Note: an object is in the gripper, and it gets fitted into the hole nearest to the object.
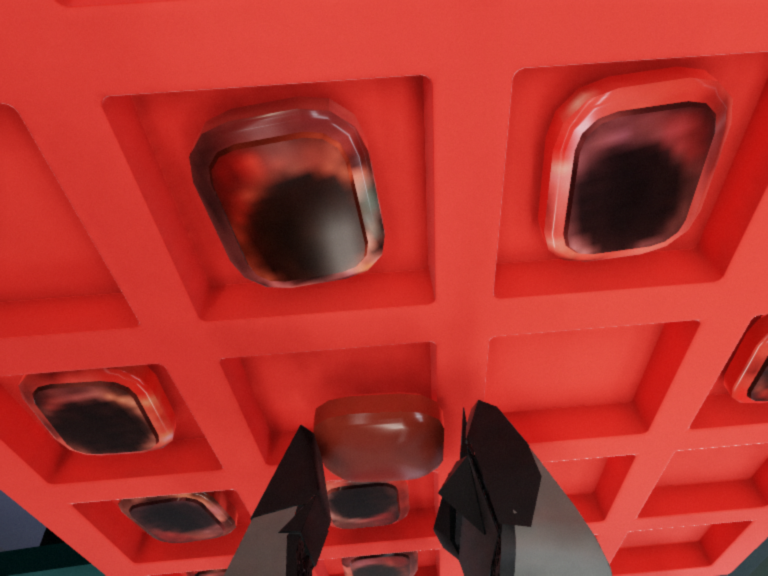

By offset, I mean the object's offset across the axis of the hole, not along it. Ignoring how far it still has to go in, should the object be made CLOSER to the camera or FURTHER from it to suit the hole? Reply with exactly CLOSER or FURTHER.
CLOSER
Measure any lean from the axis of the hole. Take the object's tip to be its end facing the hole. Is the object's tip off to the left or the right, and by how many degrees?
The right, 3°
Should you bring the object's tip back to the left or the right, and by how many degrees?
The left, 3°
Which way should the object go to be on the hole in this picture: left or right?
left
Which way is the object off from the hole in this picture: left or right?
right
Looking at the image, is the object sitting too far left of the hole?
No
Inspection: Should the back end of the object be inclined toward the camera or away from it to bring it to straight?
The back end should be inclined 6° toward the camera.
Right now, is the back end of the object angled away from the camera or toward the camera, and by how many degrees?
Away from the camera, 6 degrees
